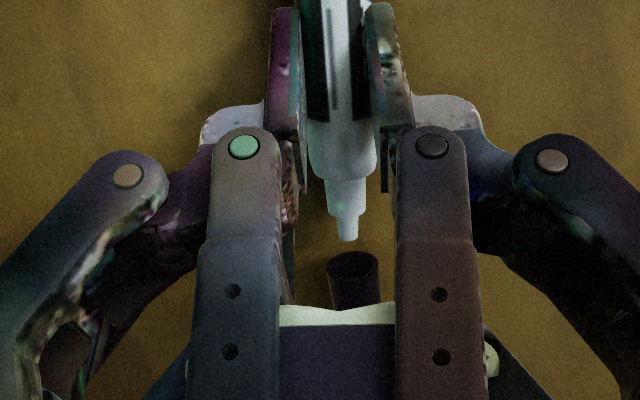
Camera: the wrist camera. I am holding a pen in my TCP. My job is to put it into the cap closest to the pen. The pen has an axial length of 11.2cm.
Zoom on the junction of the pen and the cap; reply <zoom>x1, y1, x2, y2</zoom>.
<zoom>250, 160, 430, 340</zoom>
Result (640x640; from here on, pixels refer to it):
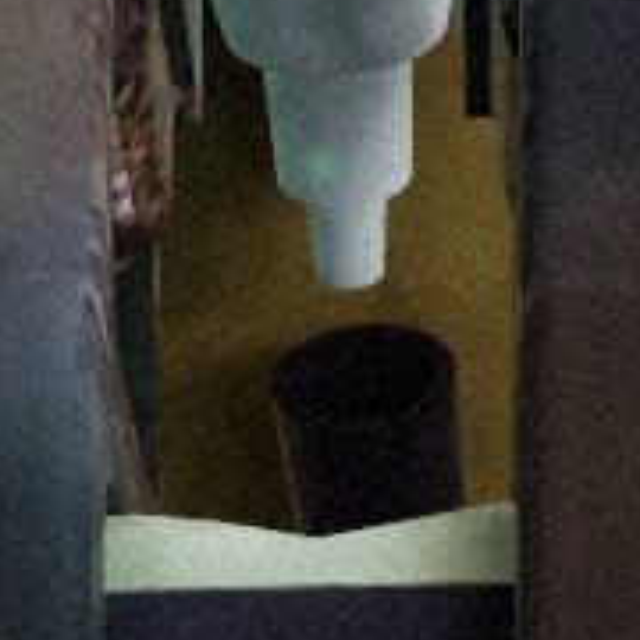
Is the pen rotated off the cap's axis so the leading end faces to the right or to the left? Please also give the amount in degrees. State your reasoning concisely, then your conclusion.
Leading end at (350, 271)
10 mm back along its center line: (343, 154)
If it were straight, that would be at (333, 154)
The difference has a component of 9.0 px to the right
At about 13.79 px/mm, that's 9.0 / 13.79 = 0.7 mm
Its back end leans asin(0.7 / 10) = 4° that way, so its leading end points to the left
=> 4 deg left
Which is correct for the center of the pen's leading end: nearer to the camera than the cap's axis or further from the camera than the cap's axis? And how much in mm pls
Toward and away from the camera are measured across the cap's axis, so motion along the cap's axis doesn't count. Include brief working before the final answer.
Leading end at (350, 271), cap at (362, 375)
Gap along the axis ≈ 9.4 mm
Pushed straight in, it lands at (364, 375)
Its miss has a component of 0.6 px nearer to the camera
Scale that way ≈ 7.32 px/mm
Offset = 0.6 / 7.32 = 0.1 mm
=> 0.1 mm nearer
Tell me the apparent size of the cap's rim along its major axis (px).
153
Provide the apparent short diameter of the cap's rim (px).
85
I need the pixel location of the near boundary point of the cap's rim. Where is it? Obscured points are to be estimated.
(368, 419)
